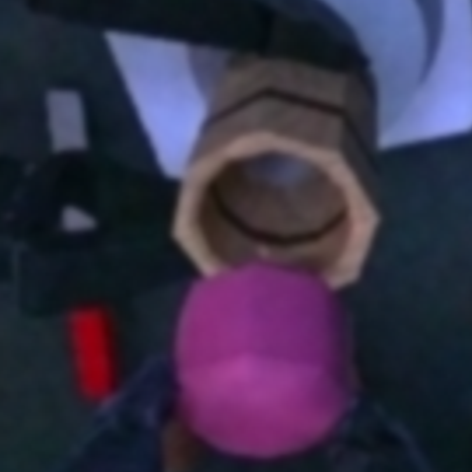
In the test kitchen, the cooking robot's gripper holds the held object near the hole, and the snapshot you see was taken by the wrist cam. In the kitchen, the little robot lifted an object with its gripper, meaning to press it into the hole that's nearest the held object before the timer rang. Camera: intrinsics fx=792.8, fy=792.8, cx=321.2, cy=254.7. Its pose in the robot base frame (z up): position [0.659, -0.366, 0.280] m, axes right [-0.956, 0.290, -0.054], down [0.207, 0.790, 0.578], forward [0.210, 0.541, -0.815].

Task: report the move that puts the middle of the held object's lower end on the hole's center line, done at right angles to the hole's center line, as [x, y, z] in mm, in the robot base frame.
[5.3, 8.3, 0.0]

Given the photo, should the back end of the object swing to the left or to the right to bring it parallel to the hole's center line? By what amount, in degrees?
5.2° left

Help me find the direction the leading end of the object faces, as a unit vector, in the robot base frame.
[-0.04, -0.27, -0.96]

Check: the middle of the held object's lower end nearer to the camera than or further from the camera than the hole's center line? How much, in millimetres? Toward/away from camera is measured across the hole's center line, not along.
9.8 mm nearer

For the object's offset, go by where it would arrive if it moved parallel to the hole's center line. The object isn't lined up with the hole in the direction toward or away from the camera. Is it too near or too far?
Too near

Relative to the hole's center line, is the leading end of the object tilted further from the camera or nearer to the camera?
Nearer

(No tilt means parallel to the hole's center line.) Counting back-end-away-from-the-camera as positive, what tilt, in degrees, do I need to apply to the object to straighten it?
-15.2 degrees

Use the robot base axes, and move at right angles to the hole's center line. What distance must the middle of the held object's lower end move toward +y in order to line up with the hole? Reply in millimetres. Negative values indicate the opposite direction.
8.3

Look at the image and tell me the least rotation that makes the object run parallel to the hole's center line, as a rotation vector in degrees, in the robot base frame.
[16, -2, 0]

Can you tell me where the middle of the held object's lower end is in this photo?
[267, 295]

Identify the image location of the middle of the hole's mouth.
[275, 225]

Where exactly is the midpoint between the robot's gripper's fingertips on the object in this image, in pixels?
[257, 376]

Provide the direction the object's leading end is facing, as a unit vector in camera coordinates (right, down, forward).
[0.01, -0.78, 0.63]

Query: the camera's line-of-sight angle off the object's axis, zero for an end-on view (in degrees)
54.3

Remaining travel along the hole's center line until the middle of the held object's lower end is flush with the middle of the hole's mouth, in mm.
36.4 mm

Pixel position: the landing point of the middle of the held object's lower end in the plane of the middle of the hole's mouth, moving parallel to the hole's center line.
[286, 187]

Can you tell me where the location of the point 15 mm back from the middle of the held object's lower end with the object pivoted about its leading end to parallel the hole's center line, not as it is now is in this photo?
[256, 355]

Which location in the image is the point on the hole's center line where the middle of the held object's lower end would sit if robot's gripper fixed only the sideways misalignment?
[254, 337]
